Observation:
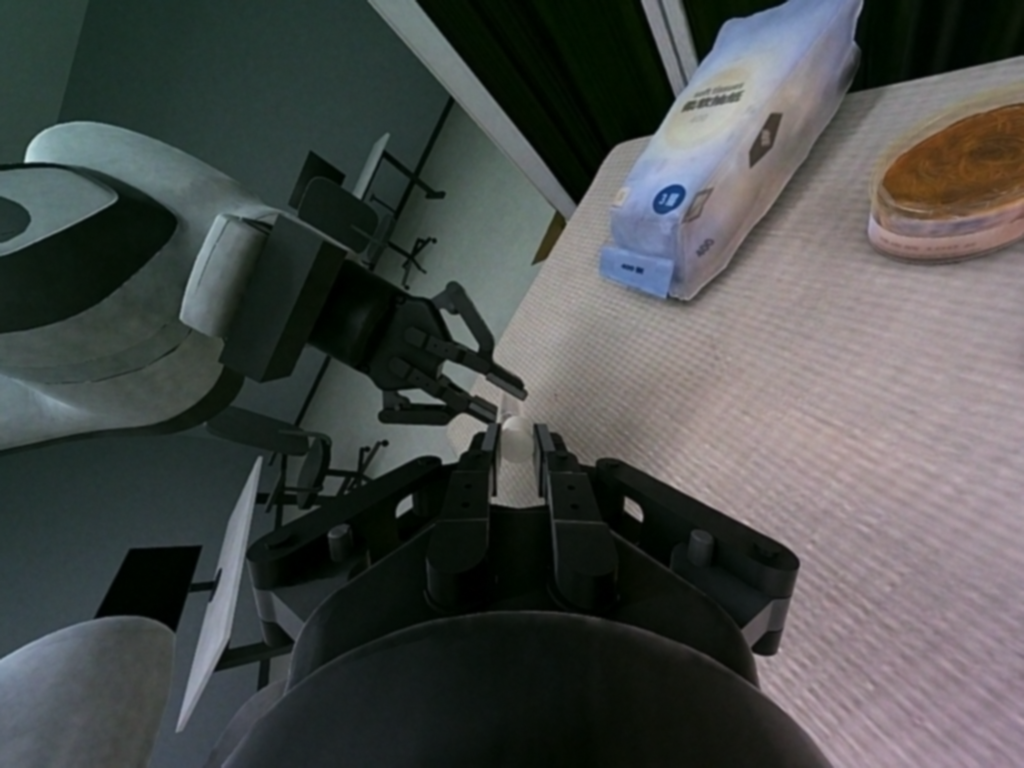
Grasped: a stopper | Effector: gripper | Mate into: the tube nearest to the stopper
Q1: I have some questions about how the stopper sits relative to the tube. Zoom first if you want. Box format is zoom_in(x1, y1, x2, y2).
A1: zoom_in(470, 370, 570, 470)
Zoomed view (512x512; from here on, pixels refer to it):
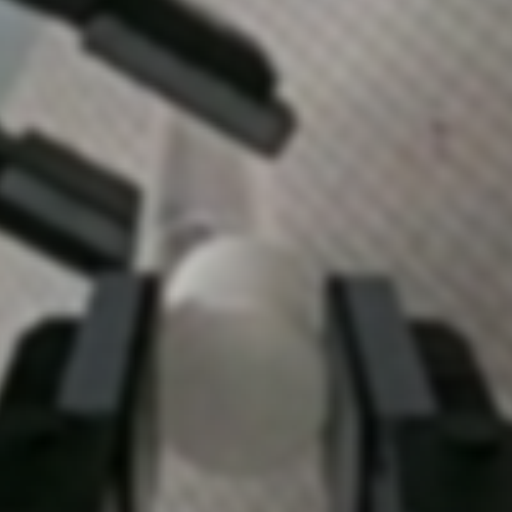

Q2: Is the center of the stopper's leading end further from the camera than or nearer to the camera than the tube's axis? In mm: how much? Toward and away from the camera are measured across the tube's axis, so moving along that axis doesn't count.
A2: 4.3 mm nearer

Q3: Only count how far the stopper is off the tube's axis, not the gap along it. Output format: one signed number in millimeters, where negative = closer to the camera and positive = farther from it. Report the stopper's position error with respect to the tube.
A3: -4.3

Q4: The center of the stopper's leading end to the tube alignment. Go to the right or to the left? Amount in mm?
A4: 3.6 mm left

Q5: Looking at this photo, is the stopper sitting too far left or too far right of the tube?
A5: It's sitting too far right.

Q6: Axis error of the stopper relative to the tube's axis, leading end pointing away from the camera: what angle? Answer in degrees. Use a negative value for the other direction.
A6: +0.8
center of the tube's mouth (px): (208, 286)
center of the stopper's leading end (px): (237, 297)
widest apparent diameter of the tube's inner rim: 133 px
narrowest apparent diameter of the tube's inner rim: 125 px
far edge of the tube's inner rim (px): (211, 349)
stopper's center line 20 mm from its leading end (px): (237, 357)
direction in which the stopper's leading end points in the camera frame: [0.01, -0.18, 0.98]
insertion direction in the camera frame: [-0.01, -0.19, 0.98]
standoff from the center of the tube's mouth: 16.9 mm
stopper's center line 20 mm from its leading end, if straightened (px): (241, 359)
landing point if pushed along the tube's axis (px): (234, 254)
